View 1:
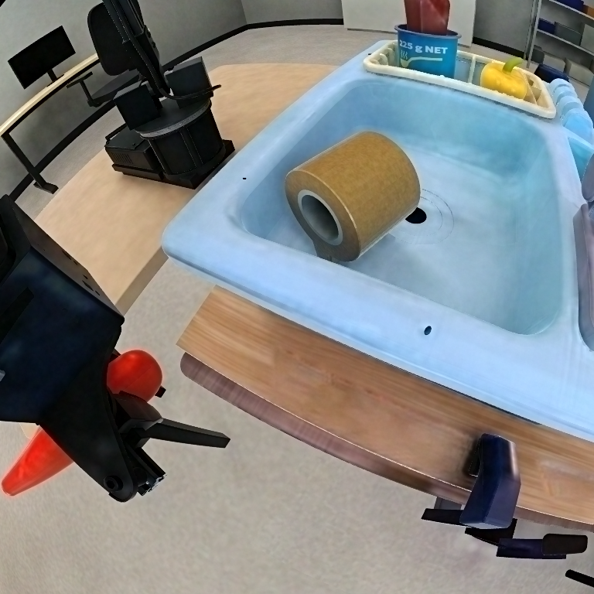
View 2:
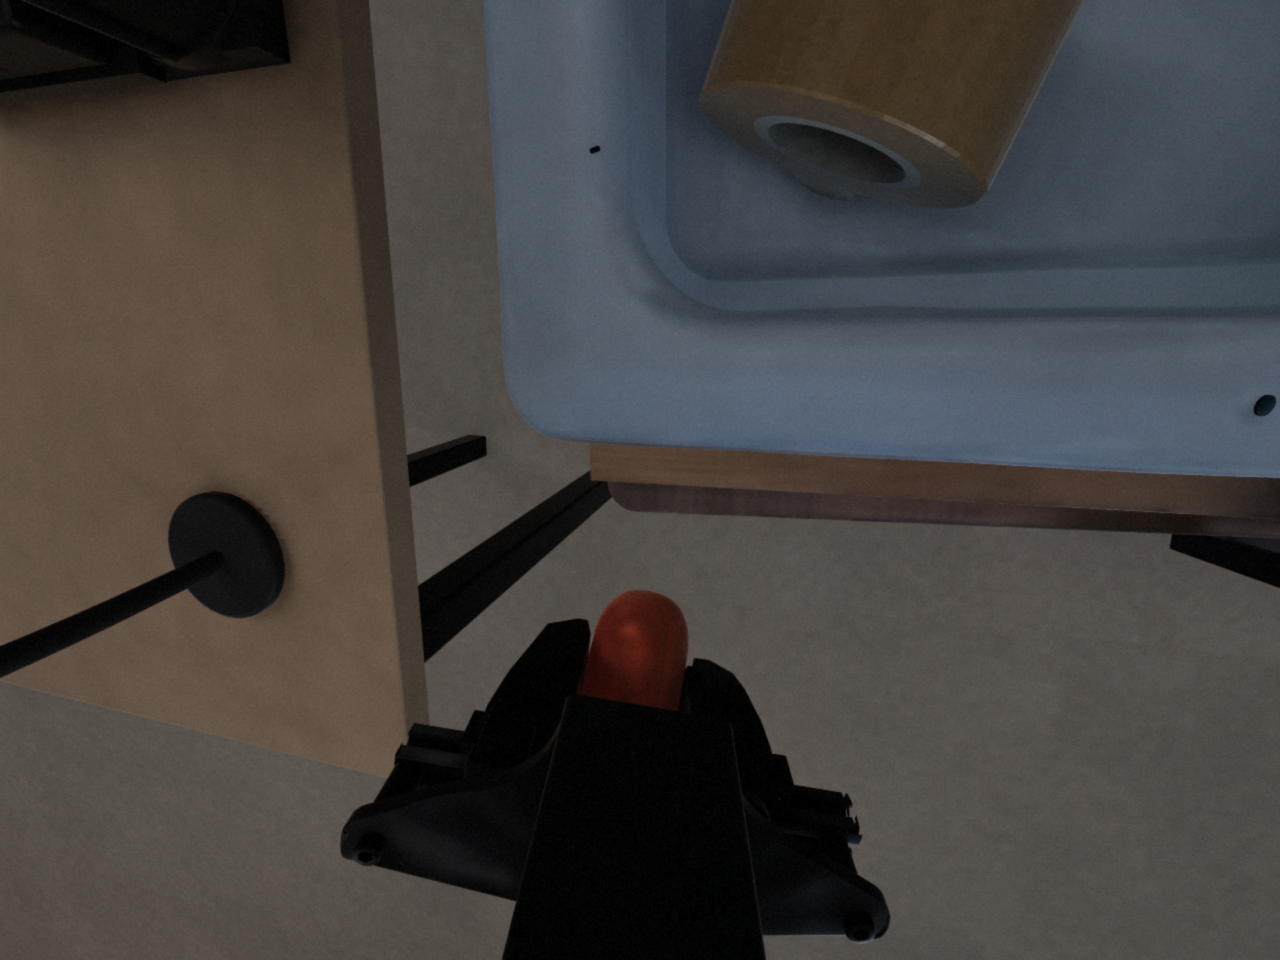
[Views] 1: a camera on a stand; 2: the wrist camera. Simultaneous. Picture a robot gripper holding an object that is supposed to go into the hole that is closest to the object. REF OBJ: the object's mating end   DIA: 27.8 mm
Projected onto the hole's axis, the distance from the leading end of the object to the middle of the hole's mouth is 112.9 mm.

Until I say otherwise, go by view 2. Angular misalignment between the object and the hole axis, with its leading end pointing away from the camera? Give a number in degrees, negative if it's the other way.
22

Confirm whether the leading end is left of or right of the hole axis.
left

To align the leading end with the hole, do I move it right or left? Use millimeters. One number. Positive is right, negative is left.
1

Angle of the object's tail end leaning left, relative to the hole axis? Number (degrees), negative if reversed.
-12

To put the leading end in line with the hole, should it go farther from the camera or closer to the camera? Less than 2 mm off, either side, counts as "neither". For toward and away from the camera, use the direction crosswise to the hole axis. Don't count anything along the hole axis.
closer

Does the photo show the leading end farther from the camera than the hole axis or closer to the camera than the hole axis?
farther
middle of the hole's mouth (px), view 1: [319, 218]
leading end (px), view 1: [155, 360]
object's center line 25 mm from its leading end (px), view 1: [119, 390]
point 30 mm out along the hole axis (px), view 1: [274, 250]
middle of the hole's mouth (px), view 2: [835, 154]
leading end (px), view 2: [650, 591]
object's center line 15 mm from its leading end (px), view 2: [640, 644]
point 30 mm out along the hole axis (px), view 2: [773, 303]
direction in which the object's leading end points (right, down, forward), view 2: [0.18, -0.98, 0.07]
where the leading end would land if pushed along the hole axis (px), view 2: [825, 167]
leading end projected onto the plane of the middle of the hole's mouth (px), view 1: [319, 231]

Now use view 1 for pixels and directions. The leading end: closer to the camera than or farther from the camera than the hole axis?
farther

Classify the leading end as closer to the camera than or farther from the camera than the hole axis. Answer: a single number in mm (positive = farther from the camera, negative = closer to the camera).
11

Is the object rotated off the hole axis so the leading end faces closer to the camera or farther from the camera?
farther

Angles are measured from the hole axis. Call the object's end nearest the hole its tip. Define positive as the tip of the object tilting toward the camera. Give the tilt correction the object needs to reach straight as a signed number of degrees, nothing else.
25
